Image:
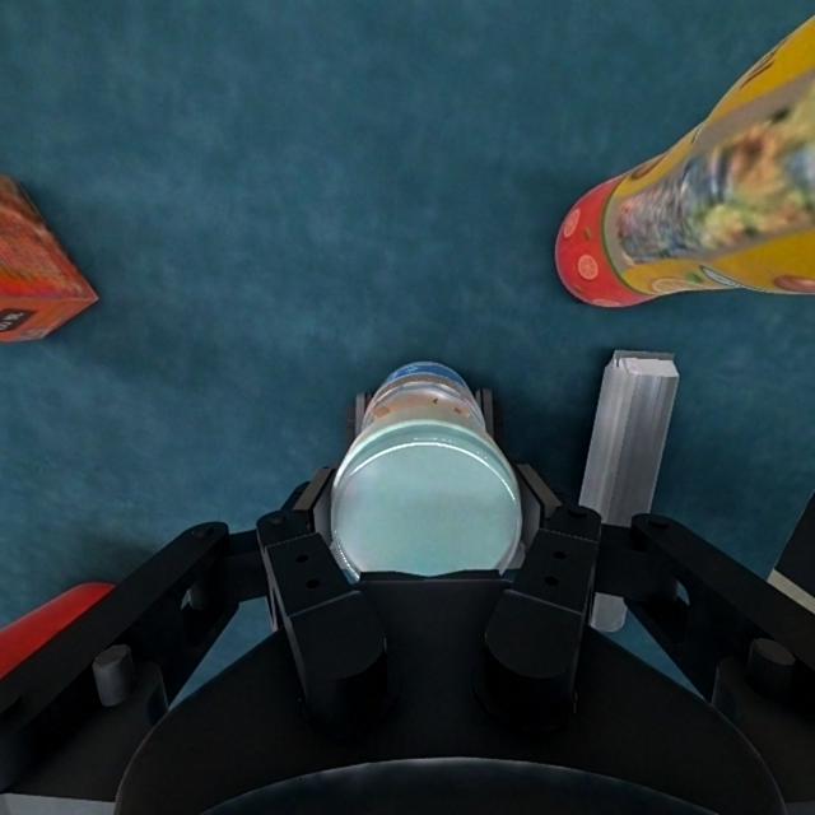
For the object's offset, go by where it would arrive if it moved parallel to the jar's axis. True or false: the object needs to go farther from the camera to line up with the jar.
False
